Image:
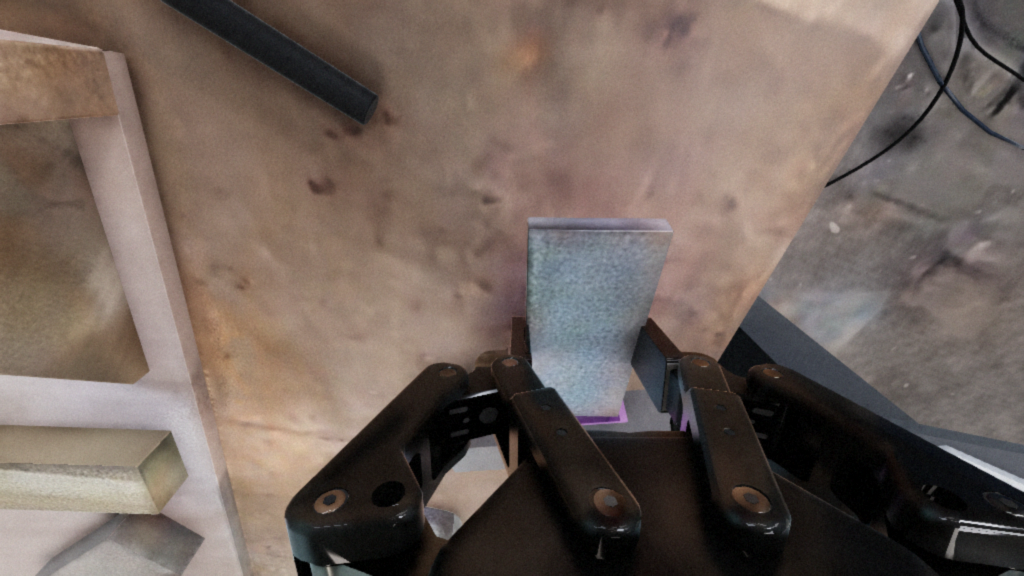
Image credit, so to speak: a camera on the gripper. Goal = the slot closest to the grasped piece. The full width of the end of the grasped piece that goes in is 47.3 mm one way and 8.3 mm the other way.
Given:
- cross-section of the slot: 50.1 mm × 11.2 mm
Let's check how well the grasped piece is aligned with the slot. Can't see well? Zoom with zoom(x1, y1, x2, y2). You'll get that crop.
zoom(380, 206, 750, 576)
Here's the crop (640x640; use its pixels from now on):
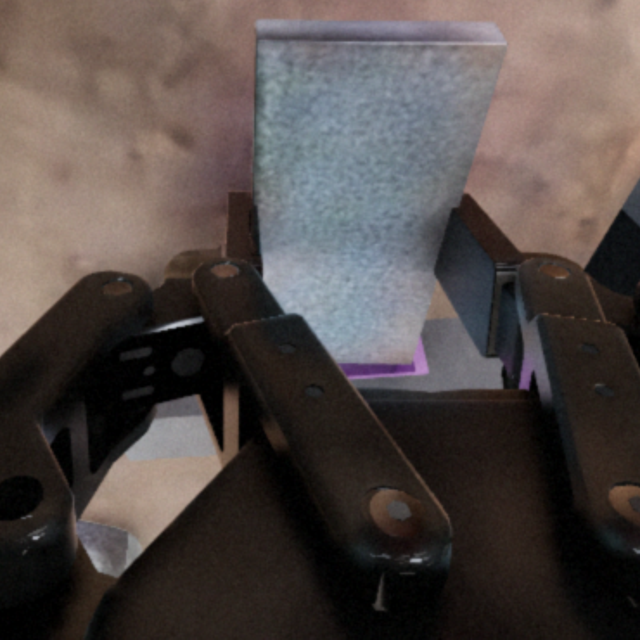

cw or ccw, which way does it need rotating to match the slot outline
ccw

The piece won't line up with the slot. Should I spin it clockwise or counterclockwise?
Spin it 2.5° counterclockwise.

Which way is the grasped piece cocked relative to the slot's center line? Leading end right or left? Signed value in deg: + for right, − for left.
-0.8

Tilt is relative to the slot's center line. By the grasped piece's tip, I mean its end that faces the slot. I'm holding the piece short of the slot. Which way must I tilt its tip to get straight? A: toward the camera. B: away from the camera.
B
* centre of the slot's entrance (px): [328, 359]
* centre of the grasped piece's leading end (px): [328, 352]
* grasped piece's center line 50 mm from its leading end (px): [348, 236]
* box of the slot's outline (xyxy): [243, 335, 416, 383]
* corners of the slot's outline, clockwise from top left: [243, 347], [408, 335], [416, 371], [245, 383]
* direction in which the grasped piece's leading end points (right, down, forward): [0.00, 0.76, 0.65]
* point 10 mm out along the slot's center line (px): [330, 346]
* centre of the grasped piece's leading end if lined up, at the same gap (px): [329, 351]
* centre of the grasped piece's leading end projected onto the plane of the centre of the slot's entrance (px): [327, 359]
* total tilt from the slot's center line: 11.6°
